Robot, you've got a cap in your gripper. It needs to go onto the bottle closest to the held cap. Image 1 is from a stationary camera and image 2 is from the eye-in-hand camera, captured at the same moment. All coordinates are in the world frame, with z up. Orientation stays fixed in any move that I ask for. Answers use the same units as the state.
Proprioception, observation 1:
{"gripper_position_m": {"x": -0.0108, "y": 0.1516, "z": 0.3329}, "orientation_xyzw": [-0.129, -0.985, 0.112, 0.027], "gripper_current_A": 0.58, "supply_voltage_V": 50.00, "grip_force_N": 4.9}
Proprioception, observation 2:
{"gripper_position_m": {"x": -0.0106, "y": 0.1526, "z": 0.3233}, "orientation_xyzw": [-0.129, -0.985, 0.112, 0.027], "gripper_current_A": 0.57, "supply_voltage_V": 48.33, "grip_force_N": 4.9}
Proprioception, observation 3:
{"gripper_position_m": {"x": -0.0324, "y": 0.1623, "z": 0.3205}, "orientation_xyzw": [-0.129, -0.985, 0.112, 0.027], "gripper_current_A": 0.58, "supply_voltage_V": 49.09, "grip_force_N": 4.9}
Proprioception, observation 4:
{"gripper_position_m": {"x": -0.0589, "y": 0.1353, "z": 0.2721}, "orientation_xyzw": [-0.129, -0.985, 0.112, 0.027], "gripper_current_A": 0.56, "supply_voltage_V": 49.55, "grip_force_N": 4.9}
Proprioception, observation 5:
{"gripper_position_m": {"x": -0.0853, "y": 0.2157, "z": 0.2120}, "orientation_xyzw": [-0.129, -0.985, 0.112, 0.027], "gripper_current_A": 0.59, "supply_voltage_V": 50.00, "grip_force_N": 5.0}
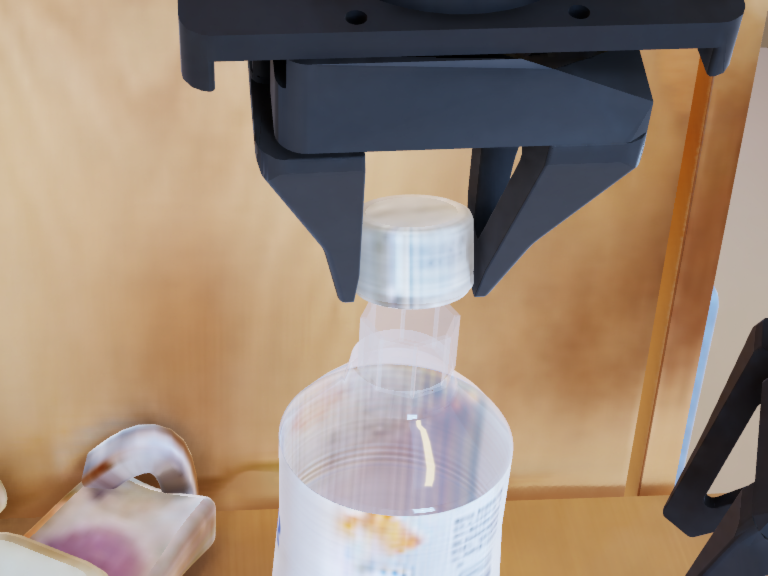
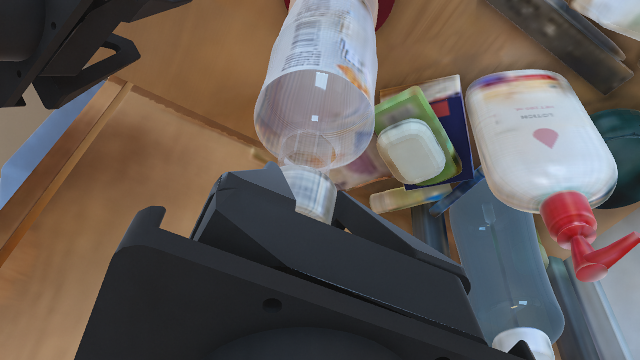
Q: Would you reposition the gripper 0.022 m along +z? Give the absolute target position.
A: {"x": -0.0853, "y": 0.2157, "z": 0.2340}
